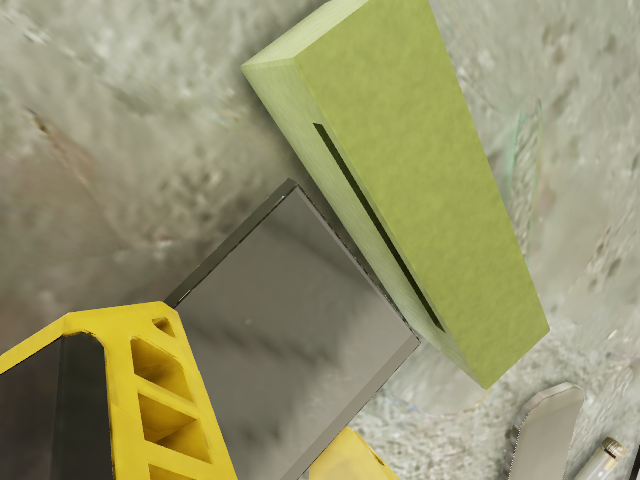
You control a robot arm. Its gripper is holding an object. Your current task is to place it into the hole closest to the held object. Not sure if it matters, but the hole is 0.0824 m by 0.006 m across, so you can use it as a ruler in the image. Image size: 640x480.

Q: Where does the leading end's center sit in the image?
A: [368, 276]
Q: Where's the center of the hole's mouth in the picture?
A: [390, 245]
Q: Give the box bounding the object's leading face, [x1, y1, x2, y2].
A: [288, 177, 421, 342]
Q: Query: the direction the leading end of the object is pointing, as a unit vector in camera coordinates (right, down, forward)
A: [0.70, -0.71, 0.12]
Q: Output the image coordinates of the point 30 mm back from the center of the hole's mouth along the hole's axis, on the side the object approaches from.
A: [309, 313]
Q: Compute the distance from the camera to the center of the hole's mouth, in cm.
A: 11.8 cm
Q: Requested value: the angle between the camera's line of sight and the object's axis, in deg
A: 82°
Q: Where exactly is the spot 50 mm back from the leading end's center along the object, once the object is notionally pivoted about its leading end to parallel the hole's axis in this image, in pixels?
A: [231, 393]
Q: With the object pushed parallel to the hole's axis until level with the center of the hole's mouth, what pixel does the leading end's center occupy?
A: [395, 254]
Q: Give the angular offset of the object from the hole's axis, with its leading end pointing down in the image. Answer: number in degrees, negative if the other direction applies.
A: -6
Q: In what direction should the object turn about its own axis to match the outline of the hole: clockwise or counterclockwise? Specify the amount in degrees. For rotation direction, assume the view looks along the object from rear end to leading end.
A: Counterclockwise, 9°
